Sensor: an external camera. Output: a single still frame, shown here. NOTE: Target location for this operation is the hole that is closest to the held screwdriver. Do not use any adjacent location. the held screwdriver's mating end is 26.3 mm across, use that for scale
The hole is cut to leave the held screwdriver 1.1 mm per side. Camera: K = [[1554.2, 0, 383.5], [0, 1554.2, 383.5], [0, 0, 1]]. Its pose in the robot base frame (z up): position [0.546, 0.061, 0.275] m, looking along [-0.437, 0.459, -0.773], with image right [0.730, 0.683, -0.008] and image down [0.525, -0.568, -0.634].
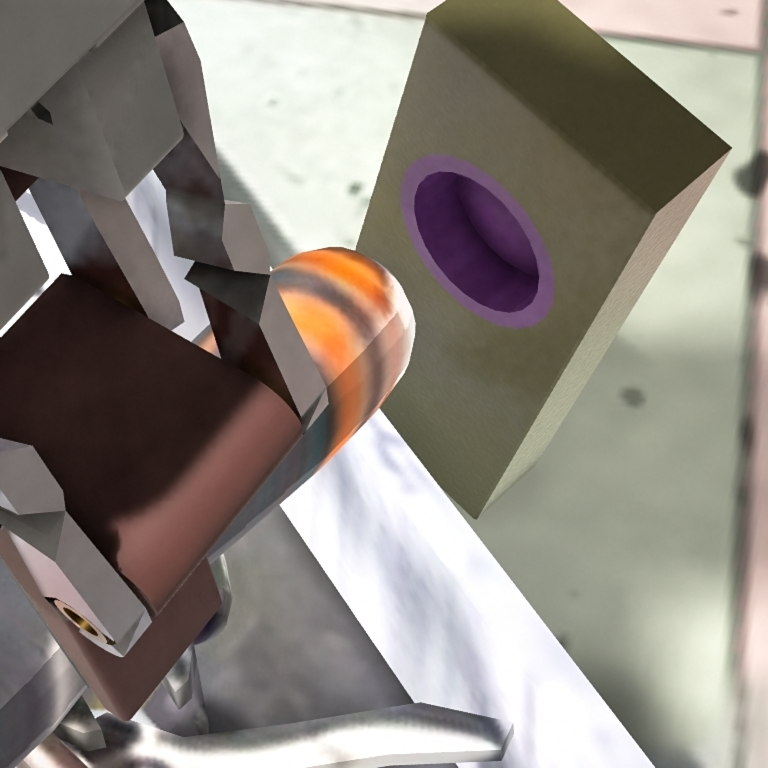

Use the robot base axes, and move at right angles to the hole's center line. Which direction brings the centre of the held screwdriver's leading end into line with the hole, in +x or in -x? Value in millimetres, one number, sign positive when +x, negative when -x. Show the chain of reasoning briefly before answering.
Move down in the image ≈ 4.6 mm, along [0.85, 0.00, -0.53]
Move away from the camera ≈ 6.4 mm, along [-0.53, 0.00, -0.85]
x: 4.6 × 0.85 + 6.4 × -0.53 = 0.5 mm
So: +0.5
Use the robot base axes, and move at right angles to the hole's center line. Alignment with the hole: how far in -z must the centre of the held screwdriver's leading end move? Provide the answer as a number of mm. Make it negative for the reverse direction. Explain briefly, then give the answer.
Move down in the image ≈ 4.6 mm, along [0.85, 0.00, -0.53]
Move away from the camera ≈ 6.4 mm, along [-0.53, 0.00, -0.85]
z: 4.6 × -0.53 + 6.4 × -0.85 = -7.9 mm
So: +7.9
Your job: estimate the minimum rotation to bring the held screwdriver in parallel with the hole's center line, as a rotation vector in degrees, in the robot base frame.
[2, 0, -8]
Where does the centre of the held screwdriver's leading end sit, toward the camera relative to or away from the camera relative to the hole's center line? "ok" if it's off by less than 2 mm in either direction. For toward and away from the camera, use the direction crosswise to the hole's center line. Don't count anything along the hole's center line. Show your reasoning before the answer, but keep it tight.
Leading end at (376, 286), hole at (474, 243)
Gap along the axis ≈ 24.4 mm
Pushed straight in, it lands at (474, 209)
Its miss has a component of 20.7 px toward the camera
Scale that way ≈ 3.23 px/mm
Offset = 20.7 / 3.23 = 6.4 mm
So: Toward
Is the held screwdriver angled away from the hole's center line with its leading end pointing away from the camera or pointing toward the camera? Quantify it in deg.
Away, 6°
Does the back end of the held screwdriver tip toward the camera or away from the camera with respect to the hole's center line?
Toward
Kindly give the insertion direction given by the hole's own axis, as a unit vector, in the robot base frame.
[0.00, 1.00, 0.00]
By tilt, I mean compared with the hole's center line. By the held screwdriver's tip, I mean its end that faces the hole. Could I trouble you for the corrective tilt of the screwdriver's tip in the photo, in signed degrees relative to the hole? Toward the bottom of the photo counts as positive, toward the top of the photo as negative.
+5°
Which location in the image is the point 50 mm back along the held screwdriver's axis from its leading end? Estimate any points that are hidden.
(175, 484)
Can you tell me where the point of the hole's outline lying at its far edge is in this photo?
(440, 269)
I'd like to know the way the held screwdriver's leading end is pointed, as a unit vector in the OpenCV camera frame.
[0.58, -0.61, 0.54]
